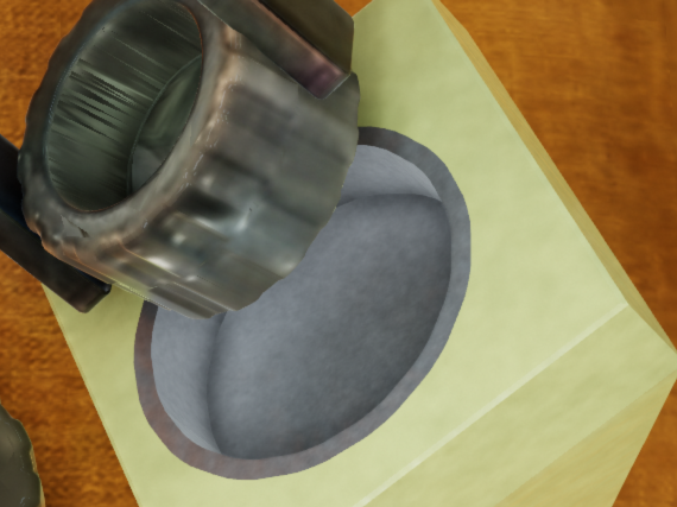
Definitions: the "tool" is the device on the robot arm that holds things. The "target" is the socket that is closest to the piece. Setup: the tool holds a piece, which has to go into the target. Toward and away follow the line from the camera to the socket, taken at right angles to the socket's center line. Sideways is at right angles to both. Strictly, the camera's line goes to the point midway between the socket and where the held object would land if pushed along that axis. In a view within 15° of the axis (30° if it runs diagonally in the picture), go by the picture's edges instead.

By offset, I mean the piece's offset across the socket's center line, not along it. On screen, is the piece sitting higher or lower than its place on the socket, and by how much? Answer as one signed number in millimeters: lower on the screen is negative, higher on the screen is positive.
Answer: +11.4 mm
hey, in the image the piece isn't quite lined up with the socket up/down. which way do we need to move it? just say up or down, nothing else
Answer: down
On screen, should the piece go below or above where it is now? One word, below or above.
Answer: below
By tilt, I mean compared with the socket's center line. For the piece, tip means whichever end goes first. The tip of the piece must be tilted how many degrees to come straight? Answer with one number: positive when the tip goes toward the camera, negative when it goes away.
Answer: -6°
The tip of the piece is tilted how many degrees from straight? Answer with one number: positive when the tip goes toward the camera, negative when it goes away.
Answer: +6°
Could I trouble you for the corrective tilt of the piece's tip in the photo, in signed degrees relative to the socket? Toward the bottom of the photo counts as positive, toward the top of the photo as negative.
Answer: +11°
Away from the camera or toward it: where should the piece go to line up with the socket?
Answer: Toward it
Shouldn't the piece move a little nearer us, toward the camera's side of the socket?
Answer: Yes
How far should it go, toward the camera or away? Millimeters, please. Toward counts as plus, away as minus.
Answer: +24.2 mm
